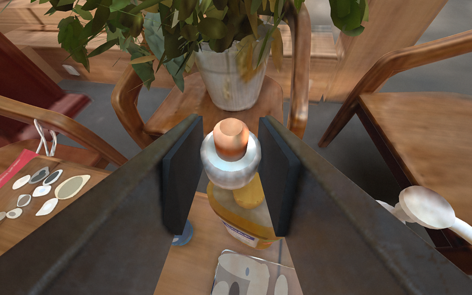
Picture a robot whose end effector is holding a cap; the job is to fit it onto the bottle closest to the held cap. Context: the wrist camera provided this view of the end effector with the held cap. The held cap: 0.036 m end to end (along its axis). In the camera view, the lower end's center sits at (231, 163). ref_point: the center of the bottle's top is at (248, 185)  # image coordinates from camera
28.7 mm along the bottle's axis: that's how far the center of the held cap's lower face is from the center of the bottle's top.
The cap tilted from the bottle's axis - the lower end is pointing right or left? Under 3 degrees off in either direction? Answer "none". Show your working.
Lower end at (231, 163)
30 mm back along its center line: (231, 135)
If it were straight, that would be at (225, 131)
The difference has a component of 5.6 px right
At about 2.27 px/mm, that's 5.6 / 2.27 = 2.5 mm
Its top leans asin(2.5 / 30) = 5° that way, so its lower end points left
=> left

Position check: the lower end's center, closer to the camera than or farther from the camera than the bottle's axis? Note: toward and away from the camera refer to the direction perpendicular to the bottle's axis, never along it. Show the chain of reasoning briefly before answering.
Lower end at (231, 163), bottle at (248, 185)
Gap along the axis ≈ 28.7 mm
Pushed straight on, it lands at (234, 182)
Its miss has a component of 4.3 px farther from the camera
Scale that way ≈ 1.3 px/mm
Offset = 4.3 / 1.3 = 3.3 mm
=> farther

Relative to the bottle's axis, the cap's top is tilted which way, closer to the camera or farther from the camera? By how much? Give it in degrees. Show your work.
Lower end at (231, 163)
30 mm back along its center line: (231, 135)
If it were straight, that would be at (225, 131)
The difference has a component of 4.3 px closer to the camera
At about 1.75 px/mm, that's 4.3 / 1.75 = 2.5 mm
Its top leans asin(2.5 / 30) = 5° that way, so its lower end points farther from the camera
=> closer, 5 degrees

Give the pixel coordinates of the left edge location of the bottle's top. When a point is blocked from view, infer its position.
(231, 187)

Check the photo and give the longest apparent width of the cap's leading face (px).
52 px

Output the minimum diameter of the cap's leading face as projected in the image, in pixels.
47 px

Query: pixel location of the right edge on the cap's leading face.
(257, 162)

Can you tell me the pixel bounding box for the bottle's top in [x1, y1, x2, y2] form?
[231, 170, 266, 203]

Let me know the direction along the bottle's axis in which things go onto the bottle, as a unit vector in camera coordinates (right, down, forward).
[0.06, 0.57, 0.82]

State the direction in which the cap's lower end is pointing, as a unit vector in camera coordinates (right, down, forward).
[-0.03, 0.50, 0.86]
